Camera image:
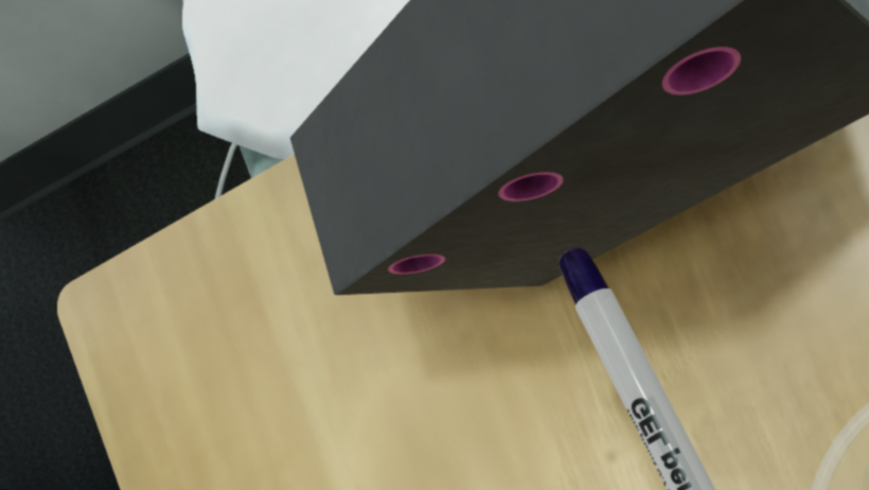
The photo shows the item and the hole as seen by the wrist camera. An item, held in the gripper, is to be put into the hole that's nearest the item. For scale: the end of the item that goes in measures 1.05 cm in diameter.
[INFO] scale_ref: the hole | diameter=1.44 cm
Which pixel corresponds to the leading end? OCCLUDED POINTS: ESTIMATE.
(569, 252)
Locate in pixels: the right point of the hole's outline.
(558, 180)
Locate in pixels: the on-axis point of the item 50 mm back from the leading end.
(655, 422)
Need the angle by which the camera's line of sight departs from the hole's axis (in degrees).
69°
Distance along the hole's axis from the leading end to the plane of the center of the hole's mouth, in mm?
18.6 mm
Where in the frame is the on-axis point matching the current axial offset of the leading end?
(551, 255)
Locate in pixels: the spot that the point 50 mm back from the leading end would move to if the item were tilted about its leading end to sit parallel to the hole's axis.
(625, 436)
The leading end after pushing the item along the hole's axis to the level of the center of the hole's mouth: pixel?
(549, 185)
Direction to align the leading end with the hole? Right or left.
left
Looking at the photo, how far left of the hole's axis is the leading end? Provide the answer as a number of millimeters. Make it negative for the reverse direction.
-4.7
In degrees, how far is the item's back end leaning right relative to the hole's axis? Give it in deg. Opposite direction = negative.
+9
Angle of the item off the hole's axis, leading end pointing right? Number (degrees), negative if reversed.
-9
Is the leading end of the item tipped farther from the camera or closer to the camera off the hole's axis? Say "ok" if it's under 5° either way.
farther
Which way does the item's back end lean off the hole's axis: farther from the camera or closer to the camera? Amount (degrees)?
closer, 10°
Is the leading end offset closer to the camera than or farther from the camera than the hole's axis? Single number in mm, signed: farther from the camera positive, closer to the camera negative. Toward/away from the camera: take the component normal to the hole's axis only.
+2.1
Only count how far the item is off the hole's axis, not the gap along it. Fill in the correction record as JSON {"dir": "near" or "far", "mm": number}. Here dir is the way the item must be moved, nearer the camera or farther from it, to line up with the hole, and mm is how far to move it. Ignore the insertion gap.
{"dir": "near", "mm": 2.1}
